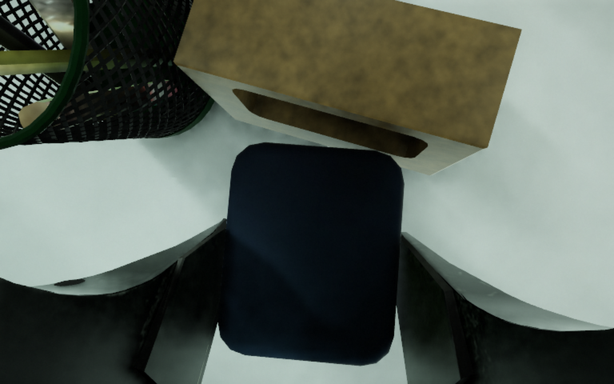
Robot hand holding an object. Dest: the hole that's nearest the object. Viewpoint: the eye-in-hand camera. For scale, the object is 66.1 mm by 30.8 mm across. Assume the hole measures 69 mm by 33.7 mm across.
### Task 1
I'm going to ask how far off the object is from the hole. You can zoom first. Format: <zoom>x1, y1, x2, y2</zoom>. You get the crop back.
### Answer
<zoom>130, 10, 500, 380</zoom>
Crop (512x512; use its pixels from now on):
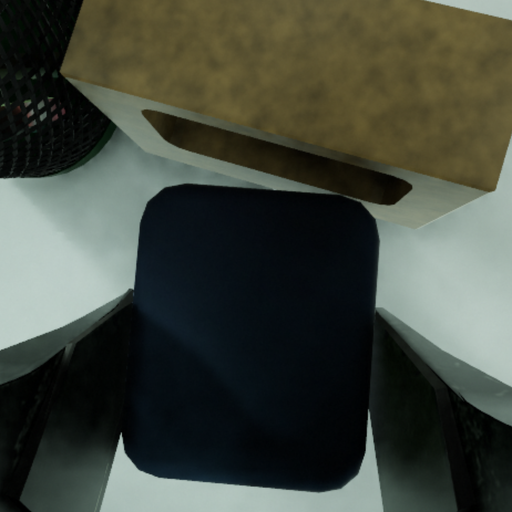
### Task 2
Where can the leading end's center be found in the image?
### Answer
(262, 194)
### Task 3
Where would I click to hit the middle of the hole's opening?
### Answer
(274, 161)
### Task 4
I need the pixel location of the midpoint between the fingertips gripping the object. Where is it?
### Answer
(253, 296)
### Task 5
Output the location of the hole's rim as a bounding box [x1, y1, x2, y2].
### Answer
[133, 104, 419, 208]
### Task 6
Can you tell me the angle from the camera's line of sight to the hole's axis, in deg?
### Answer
76
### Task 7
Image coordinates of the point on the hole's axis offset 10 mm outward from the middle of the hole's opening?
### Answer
(263, 197)
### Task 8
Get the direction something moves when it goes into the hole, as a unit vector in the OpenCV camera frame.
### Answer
[0.30, -0.95, 0.04]
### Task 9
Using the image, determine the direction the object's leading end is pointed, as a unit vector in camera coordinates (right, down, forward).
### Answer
[0.08, -1.00, 0.05]
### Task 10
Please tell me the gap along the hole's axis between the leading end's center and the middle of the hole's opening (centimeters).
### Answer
0.7
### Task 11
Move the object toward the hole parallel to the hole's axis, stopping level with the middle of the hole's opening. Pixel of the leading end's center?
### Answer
(269, 172)
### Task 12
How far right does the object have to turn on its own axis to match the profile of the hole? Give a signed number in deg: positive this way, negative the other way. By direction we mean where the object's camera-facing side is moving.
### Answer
-5
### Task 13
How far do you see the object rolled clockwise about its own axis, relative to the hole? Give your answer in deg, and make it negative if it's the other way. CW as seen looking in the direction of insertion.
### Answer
5
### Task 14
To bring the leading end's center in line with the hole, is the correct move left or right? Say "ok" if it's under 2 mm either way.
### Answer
ok
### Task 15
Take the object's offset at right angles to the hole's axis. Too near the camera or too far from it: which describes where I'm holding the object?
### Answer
Too far from it.
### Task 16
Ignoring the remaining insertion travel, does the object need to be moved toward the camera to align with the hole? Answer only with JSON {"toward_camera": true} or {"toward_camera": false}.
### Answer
{"toward_camera": true}
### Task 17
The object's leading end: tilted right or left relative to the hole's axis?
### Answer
left
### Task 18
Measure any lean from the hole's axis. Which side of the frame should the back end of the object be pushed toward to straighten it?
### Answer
Left
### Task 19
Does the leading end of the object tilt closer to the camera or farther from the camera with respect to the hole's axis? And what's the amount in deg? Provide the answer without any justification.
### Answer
0°
